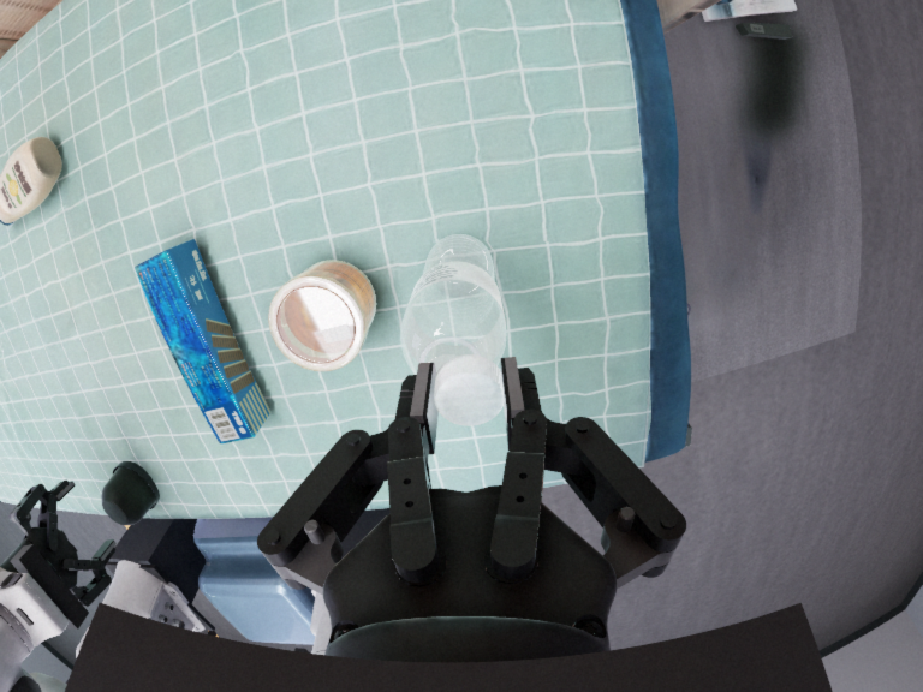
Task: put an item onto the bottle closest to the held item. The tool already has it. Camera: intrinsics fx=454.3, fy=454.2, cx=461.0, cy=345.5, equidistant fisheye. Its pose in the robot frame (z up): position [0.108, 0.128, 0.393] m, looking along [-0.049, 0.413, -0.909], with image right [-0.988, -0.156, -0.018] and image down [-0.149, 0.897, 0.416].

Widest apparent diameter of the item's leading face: 68 px
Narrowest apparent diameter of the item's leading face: 53 px
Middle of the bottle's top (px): [449, 380]
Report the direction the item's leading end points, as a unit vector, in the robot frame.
[0.04, -0.16, -0.99]
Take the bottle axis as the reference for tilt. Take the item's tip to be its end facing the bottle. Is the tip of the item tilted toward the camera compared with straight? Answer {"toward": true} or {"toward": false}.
{"toward": true}
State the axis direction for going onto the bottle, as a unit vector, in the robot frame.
[0.00, 0.00, -1.00]
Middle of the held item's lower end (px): [468, 381]
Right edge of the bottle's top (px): [478, 381]
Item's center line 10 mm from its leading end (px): [469, 396]
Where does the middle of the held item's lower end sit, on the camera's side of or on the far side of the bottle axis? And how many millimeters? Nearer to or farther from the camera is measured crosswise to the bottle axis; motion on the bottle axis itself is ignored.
Camera's side, 2.2 mm
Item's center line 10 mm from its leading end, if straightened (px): [468, 393]
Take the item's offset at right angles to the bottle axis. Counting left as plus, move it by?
8.8 mm
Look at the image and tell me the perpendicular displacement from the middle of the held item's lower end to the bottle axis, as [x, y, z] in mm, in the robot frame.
[8.5, 3.2, 0.0]
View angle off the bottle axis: 29°
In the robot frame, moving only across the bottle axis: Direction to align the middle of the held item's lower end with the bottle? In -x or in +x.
+x
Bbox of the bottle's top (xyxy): [421, 354, 478, 404]
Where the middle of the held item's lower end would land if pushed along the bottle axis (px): [468, 376]
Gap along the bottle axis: 4.8 mm
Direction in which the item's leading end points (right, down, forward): [0.00, -0.56, 0.83]
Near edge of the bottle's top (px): [450, 354]
